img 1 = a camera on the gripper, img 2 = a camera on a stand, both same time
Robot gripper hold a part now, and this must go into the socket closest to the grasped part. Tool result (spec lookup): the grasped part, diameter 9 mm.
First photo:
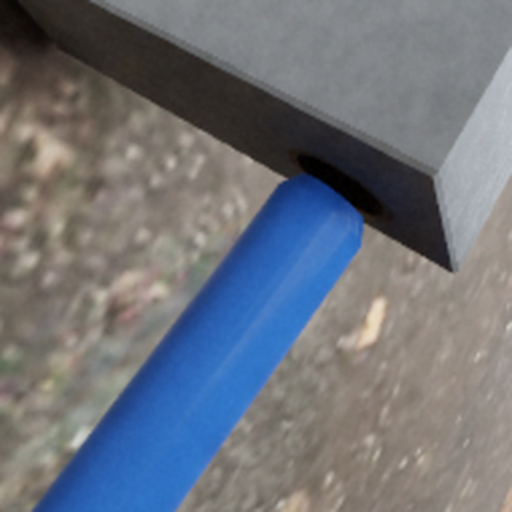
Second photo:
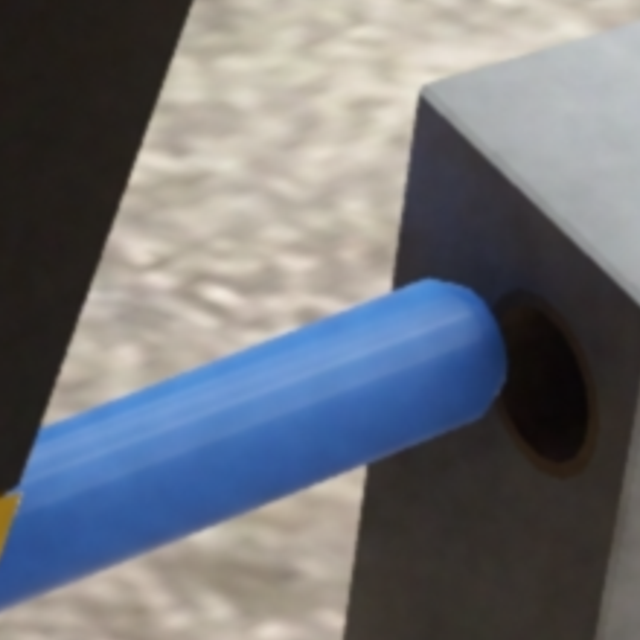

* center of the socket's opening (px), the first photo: (339, 185)
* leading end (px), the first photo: (331, 197)
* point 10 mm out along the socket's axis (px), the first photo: (283, 275)
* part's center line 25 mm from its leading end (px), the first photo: (153, 441)
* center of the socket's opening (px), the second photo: (540, 384)
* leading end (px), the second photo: (474, 339)
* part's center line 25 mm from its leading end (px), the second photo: (124, 478)
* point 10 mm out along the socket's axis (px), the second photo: (404, 429)
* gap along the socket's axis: 2.4 mm
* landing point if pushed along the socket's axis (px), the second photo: (506, 329)
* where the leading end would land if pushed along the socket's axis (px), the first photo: (345, 176)
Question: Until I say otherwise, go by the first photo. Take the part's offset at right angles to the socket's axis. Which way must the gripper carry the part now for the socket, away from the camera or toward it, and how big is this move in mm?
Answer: Away from the camera, 4.3 mm.
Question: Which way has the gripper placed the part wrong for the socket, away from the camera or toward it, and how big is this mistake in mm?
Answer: Toward the camera, 4.3 mm.
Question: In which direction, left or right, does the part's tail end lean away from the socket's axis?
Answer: left
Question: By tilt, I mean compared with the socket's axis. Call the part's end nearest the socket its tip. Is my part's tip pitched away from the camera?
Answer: No.
